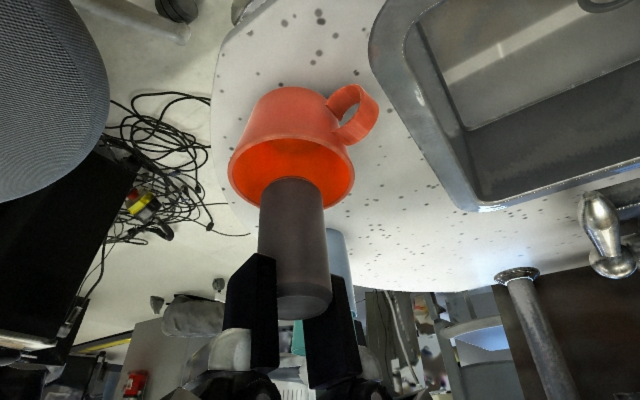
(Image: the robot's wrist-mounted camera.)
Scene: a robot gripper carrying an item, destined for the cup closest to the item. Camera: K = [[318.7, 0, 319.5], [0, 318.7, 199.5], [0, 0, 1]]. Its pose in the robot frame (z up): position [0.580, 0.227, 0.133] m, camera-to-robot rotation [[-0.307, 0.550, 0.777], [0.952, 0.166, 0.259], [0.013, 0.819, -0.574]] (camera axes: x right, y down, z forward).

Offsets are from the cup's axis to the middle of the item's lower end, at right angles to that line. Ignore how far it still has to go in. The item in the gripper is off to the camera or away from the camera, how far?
Away from the camera, 2.4 mm.

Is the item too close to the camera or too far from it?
Too far

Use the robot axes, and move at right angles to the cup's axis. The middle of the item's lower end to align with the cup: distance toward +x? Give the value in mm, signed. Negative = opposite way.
-2.3

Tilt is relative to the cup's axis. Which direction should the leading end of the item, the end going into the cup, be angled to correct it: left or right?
right

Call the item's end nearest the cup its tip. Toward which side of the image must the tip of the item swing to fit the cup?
Right

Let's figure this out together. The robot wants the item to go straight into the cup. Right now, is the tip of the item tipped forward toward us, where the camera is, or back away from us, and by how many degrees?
Back away from us, 5 degrees.

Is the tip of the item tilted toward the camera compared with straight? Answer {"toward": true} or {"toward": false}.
{"toward": false}

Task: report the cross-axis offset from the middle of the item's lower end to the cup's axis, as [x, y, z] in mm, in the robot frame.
[-2.3, -0.6, 0.0]

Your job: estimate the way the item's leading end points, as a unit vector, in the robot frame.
[0.09, -0.03, -0.99]

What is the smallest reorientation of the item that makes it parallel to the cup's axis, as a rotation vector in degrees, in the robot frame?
[2, 5, 0]
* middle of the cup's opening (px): (291, 181)
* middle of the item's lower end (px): (291, 193)
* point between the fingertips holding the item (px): (291, 273)
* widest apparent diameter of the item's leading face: 54 px
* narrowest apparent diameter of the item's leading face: 36 px
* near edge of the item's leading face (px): (292, 174)
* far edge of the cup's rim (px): (290, 212)
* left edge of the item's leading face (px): (263, 193)
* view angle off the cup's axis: 52 degrees
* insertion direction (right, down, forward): [-0.01, -0.82, 0.57]
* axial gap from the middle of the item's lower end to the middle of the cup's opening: 5.1 mm
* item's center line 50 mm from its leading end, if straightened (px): (286, 302)
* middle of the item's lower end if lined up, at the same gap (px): (291, 190)
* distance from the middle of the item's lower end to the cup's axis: 2.4 mm
